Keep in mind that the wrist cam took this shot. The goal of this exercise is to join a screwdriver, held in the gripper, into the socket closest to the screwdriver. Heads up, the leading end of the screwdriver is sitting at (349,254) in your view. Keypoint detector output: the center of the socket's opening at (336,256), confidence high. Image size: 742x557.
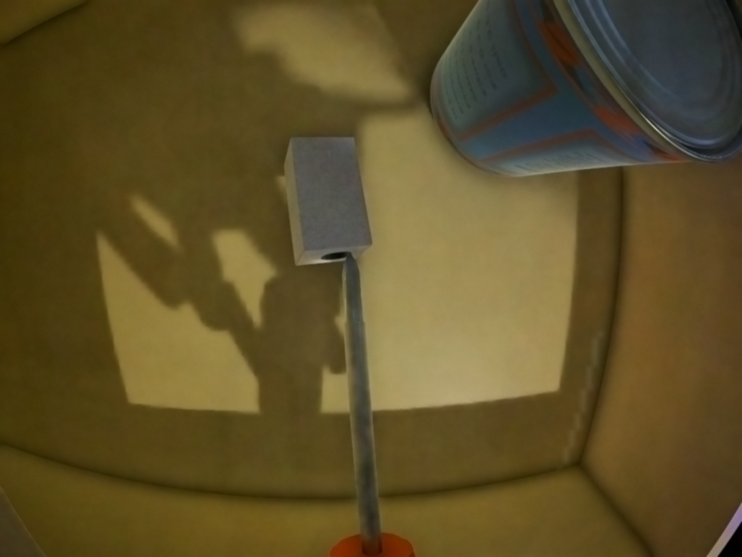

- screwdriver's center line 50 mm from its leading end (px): (360,414)
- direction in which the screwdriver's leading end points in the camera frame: [-0.07, -0.98, 0.17]
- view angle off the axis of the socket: 78°
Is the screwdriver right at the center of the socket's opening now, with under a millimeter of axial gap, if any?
yes
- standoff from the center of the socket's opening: 0 mm
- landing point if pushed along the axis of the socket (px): (349,254)
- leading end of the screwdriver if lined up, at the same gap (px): (336,256)
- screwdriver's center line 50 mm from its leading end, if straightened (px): (376,411)
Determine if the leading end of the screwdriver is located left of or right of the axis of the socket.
right
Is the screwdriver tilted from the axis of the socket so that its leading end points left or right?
right
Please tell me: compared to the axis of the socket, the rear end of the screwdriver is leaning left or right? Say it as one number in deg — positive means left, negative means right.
5
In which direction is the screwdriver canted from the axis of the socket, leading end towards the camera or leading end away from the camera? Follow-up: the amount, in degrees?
away, 2°
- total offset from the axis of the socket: 4 mm
